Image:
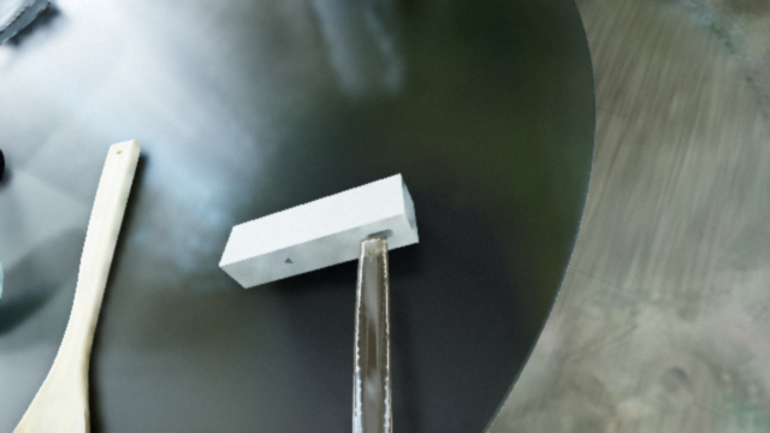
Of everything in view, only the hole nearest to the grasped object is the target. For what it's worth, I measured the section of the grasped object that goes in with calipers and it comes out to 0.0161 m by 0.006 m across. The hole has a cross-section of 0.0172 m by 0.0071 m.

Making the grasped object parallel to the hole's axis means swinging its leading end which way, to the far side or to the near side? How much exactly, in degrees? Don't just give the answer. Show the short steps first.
If it were straight, the grasped object would be seen about 48° from end-on
It's seen about 42° from end-on
Its rear end leans 48 - 42 = 6° to the near side, so its leading end points to the far side
Answer: near side, 6°
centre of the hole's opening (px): [379, 235]
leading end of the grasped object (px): [373, 239]
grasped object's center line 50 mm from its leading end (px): [373, 312]
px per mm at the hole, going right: 1.7
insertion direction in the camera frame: [-0.03, -0.70, 0.71]
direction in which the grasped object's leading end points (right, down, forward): [-0.02, -0.62, 0.78]
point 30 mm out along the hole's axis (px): [381, 278]
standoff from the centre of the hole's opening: 4.7 mm
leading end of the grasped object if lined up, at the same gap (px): [379, 241]
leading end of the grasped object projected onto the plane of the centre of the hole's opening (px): [373, 233]
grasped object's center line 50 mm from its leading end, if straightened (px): [374, 319]
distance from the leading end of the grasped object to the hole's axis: 4.2 mm
